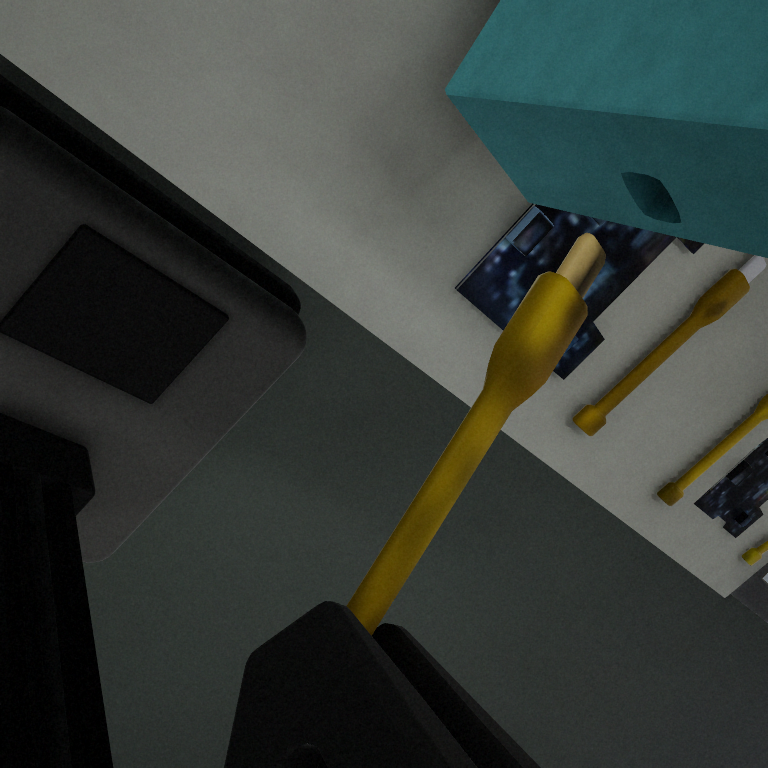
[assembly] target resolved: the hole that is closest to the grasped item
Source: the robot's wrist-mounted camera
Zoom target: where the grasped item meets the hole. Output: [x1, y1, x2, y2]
[298, 30, 768, 500]
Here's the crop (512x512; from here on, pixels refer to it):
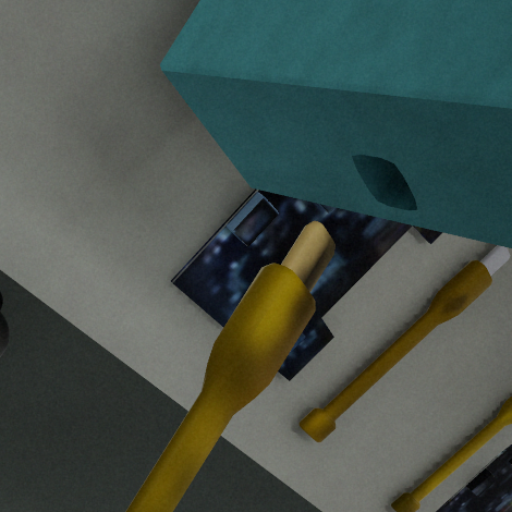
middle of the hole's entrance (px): (385, 183)
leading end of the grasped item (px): (324, 233)
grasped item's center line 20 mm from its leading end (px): (235, 374)
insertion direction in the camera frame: [0.53, -0.85, 0.04]
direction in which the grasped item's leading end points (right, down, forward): [0.54, -0.84, 0.06]
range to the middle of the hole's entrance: 11.2 cm
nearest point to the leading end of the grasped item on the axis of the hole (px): (336, 264)
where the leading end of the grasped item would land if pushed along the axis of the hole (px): (377, 146)
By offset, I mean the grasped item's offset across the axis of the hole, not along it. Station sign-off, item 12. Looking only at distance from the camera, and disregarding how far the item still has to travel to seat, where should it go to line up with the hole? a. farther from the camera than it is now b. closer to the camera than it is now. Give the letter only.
a
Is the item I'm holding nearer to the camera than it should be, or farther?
It's nearer than it should be.
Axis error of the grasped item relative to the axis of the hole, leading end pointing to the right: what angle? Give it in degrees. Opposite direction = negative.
+0.7
